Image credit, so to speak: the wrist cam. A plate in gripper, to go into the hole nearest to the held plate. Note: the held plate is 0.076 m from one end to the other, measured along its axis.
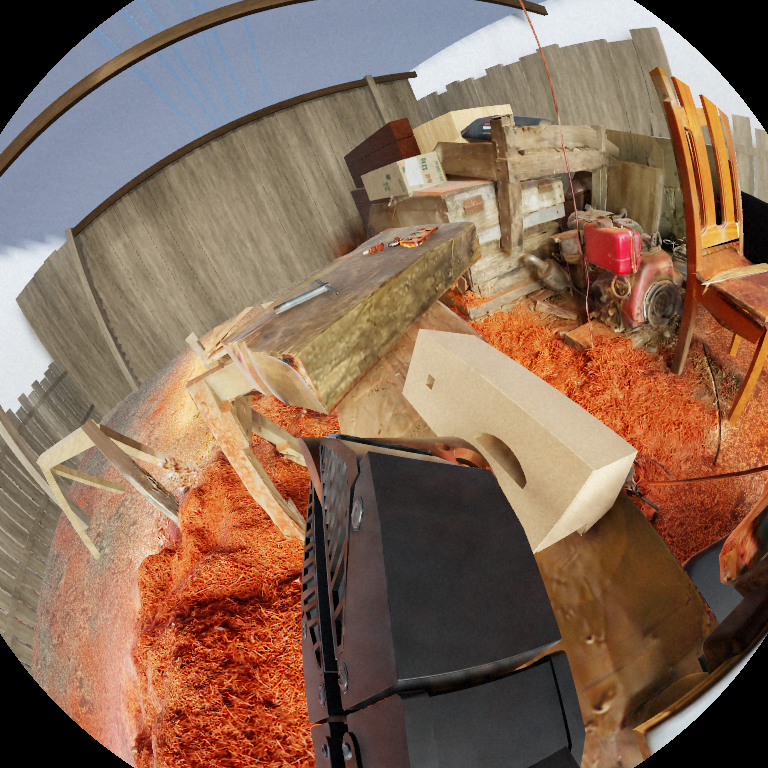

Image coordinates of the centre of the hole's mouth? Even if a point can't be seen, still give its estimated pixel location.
[501, 453]
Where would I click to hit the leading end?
[476, 456]
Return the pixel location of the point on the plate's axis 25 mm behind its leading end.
[434, 460]
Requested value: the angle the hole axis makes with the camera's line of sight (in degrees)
45°
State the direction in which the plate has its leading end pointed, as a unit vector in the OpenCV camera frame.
[0.84, 0.09, 0.54]
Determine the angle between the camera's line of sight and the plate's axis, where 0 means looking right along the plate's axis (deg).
40°
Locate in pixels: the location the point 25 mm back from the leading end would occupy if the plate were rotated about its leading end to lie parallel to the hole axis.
[429, 463]
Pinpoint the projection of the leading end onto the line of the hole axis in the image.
[484, 456]
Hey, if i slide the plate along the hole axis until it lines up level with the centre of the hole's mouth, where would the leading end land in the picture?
[493, 453]
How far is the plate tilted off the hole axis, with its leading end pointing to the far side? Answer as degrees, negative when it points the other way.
9
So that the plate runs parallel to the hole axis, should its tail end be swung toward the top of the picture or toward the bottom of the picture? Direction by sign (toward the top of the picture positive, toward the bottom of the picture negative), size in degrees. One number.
-2
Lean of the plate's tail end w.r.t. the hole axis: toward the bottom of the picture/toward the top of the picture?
Up
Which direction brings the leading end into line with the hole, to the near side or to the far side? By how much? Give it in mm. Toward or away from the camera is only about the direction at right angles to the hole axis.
Near side, 5 mm
